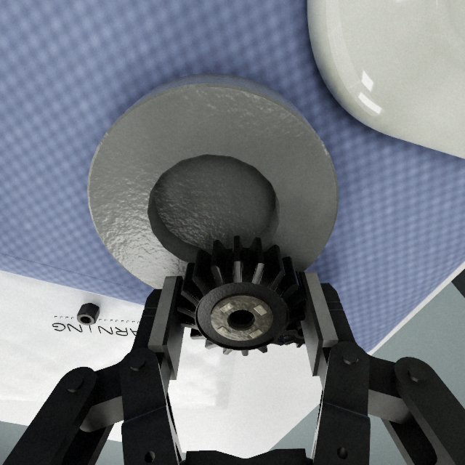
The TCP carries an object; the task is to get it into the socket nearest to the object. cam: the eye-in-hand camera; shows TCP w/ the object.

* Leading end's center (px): (240, 283)
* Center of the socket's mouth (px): (214, 217)
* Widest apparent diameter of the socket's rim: 132 px
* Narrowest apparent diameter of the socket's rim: 113 px
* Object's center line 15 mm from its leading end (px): (241, 306)
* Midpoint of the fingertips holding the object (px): (241, 293)
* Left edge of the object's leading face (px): (183, 282)
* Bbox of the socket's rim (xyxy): [148, 154, 279, 268]
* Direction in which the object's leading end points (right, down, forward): [0.01, -0.51, 0.86]

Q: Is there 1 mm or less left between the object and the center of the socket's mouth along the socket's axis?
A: No
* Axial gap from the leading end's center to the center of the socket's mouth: 5.0 mm
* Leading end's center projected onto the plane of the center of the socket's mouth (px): (240, 276)

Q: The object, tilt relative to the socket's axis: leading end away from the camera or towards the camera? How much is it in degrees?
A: 4° away

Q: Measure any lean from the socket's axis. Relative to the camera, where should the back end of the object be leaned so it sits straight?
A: Away from the camera

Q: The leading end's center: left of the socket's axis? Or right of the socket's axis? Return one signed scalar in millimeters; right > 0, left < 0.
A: 12.0

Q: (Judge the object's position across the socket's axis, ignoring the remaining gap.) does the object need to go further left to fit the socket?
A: yes

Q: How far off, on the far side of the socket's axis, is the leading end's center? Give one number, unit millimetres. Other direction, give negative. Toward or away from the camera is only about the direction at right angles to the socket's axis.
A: 31.9
